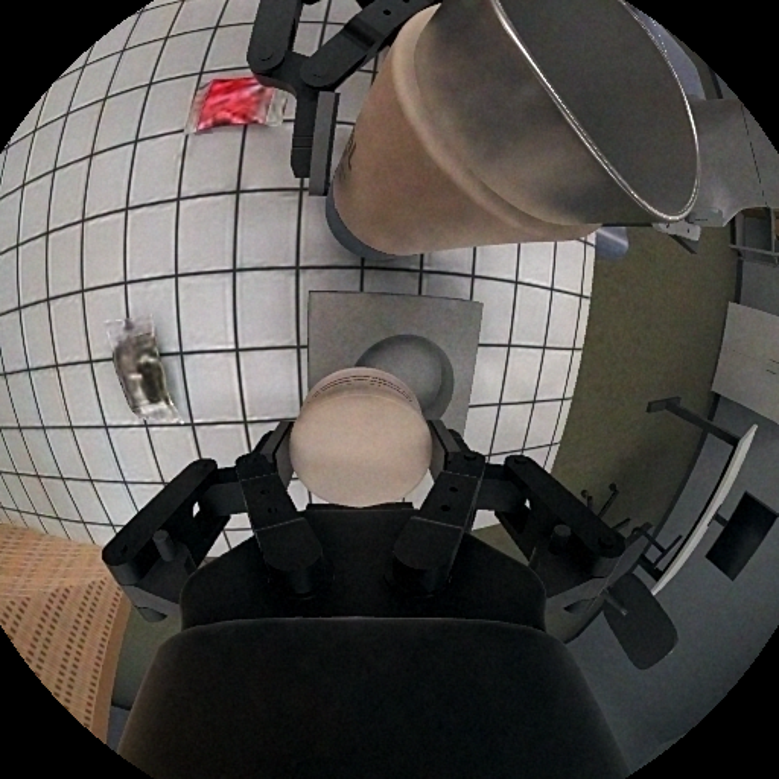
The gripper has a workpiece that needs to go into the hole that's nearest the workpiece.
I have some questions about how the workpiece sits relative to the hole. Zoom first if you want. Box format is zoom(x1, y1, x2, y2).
zoom(160, 200, 530, 570)
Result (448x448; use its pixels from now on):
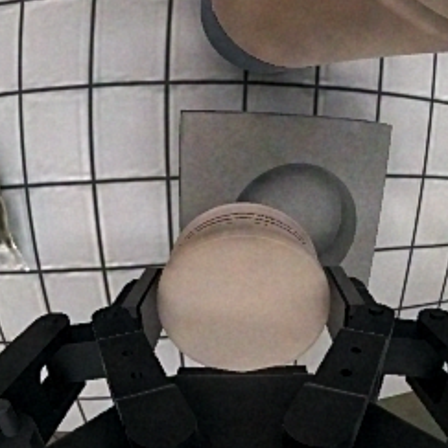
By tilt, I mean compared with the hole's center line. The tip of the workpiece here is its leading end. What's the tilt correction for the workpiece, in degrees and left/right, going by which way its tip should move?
11° left
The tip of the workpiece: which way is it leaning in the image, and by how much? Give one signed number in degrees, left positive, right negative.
-11°
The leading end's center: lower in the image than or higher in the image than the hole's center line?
Lower
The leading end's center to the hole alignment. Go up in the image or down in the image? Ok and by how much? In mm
10.3 mm up
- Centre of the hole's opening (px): (294, 230)
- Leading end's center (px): (243, 273)
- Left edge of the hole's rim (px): (226, 237)
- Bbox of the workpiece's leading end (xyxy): [169, 202, 317, 333]
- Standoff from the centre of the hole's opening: 18.0 mm
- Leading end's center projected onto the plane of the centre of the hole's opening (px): (236, 256)
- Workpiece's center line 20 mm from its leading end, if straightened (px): (253, 296)
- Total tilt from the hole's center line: 11 degrees
